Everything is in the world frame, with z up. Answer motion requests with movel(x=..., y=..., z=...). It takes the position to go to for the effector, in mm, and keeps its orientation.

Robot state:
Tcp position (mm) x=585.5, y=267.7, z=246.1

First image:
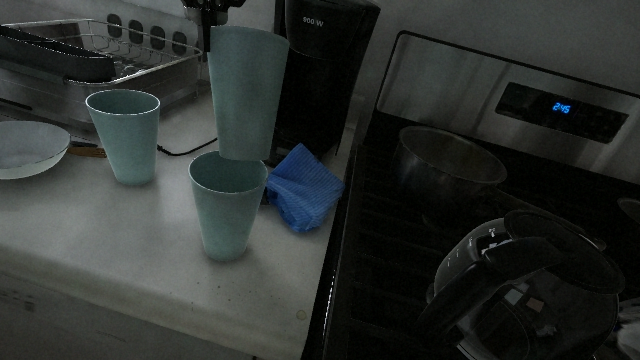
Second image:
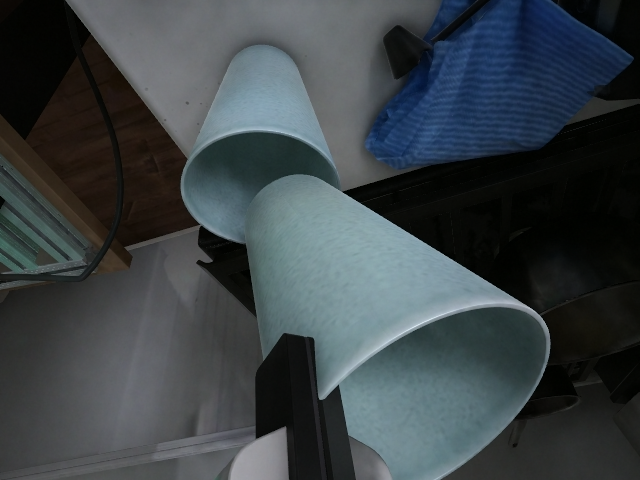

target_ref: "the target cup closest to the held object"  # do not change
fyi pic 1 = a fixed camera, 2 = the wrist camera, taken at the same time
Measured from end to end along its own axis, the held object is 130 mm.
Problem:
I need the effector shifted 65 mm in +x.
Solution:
movel(x=650.5, y=267.7, z=246.1)
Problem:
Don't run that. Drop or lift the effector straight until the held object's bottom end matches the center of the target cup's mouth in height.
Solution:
movel(x=585.5, y=267.7, z=232.7)
